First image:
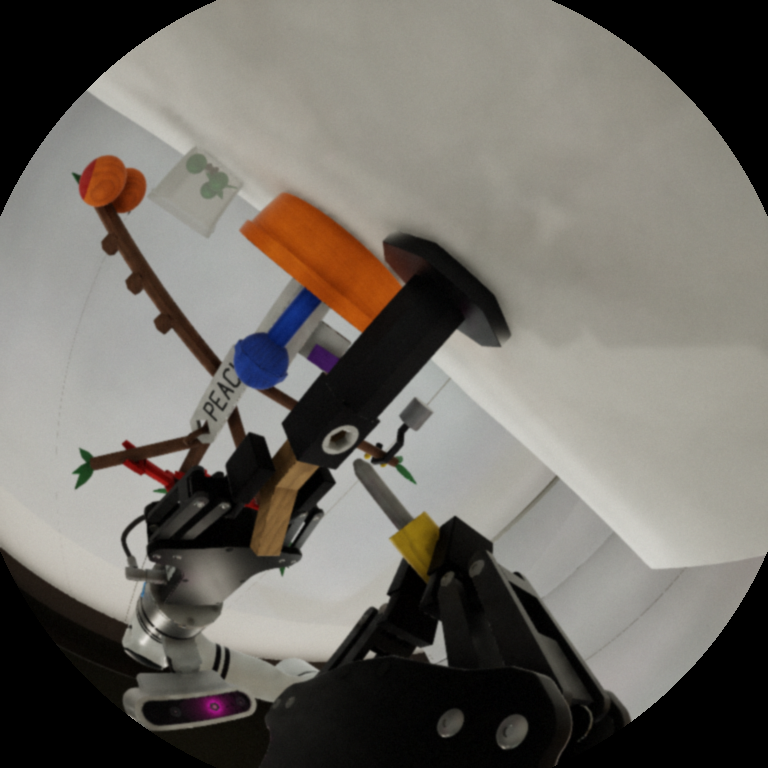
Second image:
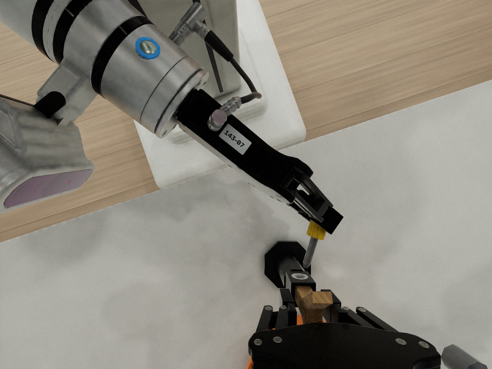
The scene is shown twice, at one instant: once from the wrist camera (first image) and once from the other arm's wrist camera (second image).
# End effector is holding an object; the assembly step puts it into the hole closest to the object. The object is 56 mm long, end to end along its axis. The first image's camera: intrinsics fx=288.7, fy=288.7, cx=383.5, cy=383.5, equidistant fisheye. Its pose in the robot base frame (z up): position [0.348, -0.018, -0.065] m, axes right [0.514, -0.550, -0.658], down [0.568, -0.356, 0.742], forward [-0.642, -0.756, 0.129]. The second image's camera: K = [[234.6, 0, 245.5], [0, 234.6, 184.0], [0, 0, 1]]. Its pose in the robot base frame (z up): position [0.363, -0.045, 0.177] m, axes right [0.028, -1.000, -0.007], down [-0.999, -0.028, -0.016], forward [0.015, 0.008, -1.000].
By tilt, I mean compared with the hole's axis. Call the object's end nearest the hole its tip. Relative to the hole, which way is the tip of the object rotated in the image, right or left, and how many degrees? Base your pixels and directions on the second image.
Left, 16.1 degrees

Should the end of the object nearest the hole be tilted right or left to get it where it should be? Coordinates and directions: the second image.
right

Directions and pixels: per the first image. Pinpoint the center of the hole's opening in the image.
(340, 440)

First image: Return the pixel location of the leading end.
(356, 460)

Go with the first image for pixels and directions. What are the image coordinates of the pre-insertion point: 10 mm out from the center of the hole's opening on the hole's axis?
(353, 461)

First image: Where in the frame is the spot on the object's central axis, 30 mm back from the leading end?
(410, 529)

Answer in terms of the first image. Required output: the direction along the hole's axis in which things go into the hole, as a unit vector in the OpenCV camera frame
[-0.51, -0.56, 0.65]

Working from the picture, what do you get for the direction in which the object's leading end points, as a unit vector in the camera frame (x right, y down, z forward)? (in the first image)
[-0.61, -0.68, 0.42]

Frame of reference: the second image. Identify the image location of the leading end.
(305, 267)

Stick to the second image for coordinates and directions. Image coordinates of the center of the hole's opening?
(299, 276)

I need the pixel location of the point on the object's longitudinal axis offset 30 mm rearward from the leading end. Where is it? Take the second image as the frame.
(315, 234)

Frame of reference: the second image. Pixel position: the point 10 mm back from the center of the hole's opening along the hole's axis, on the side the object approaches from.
(299, 264)

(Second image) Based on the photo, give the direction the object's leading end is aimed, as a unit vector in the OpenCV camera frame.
[-0.29, 0.96, 0.04]

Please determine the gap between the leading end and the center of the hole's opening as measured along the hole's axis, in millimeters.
8 mm

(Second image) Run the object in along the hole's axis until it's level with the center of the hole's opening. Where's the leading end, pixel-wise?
(305, 276)

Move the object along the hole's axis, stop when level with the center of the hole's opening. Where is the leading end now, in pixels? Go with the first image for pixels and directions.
(346, 445)
